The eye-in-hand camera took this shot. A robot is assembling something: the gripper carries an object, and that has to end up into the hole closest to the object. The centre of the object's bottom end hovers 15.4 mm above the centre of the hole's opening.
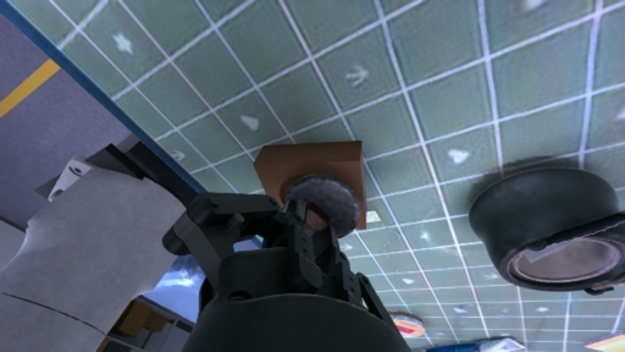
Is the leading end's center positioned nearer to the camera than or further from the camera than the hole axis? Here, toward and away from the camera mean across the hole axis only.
nearer
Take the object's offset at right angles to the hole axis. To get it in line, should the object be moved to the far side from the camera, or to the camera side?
To the far side from the camera, 18.6 mm.
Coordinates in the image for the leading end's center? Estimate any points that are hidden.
[324, 201]
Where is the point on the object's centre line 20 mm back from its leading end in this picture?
[318, 216]
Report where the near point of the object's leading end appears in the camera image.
[331, 175]
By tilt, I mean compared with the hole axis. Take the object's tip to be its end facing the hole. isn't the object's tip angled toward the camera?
no
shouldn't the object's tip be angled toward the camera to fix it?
yes
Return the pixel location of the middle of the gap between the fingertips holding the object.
[308, 225]
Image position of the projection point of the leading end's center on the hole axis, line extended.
[307, 212]
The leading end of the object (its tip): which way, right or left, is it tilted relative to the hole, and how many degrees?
Right, 6°
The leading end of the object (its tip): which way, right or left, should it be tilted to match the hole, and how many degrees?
Left, 6°
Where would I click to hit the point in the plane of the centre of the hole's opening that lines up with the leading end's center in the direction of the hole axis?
[327, 188]
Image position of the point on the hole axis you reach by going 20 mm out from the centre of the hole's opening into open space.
[306, 216]
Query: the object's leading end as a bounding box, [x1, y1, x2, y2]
[294, 173, 356, 226]
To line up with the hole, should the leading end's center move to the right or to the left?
left
